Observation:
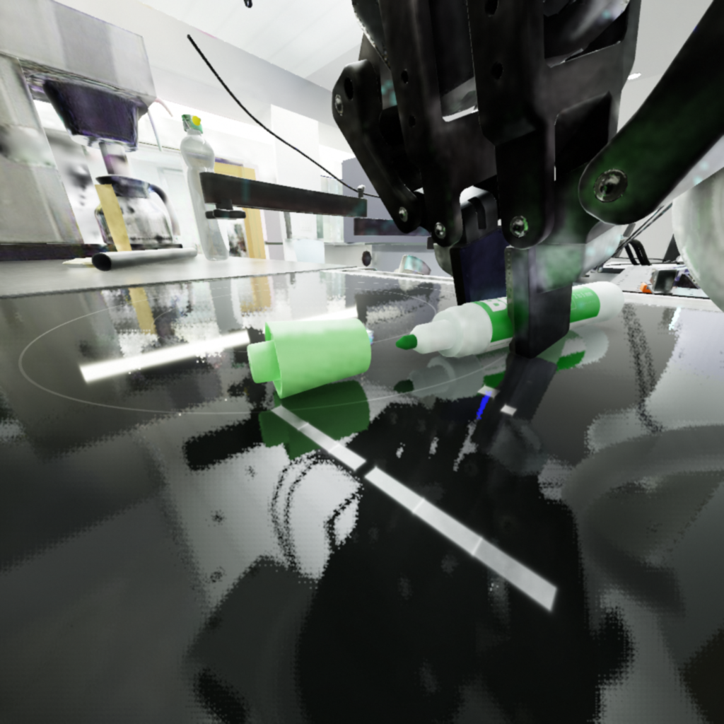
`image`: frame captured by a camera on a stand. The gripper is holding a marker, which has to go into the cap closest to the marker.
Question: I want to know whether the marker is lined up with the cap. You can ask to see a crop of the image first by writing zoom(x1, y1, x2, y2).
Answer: zoom(320, 250, 510, 440)
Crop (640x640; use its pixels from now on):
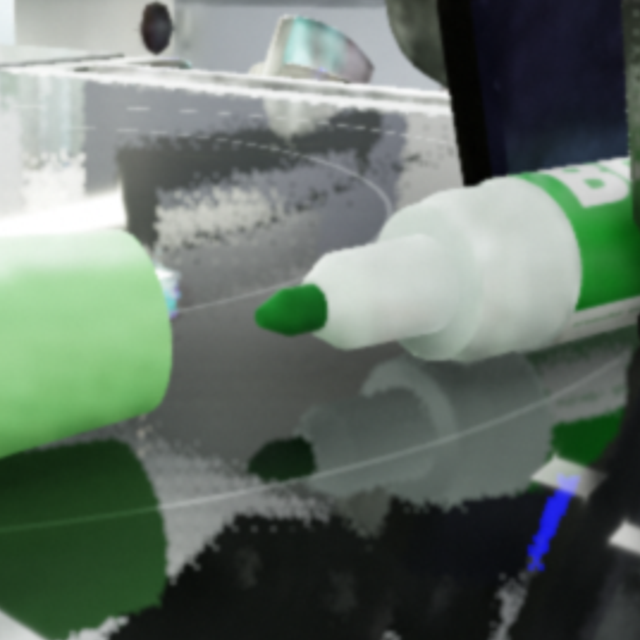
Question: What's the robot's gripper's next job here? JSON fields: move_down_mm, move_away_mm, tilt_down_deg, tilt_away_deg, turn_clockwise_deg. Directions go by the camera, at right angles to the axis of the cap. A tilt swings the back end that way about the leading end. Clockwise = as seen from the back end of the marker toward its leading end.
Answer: {"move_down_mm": -1.6, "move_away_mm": -0.9, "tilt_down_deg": 1, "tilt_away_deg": 0, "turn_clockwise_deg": 0}
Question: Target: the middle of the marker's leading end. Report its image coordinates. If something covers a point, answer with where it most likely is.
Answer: (258, 318)
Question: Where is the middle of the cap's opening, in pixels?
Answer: (127, 322)
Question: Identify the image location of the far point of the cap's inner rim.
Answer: (96, 328)
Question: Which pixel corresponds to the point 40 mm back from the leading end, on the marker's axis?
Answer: (574, 251)
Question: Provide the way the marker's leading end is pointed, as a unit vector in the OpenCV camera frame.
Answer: [-0.89, 0.20, -0.41]
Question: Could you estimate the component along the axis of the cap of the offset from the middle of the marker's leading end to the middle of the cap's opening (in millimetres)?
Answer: 13.1 mm
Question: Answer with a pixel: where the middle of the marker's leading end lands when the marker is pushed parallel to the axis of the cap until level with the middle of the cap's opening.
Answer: (126, 342)
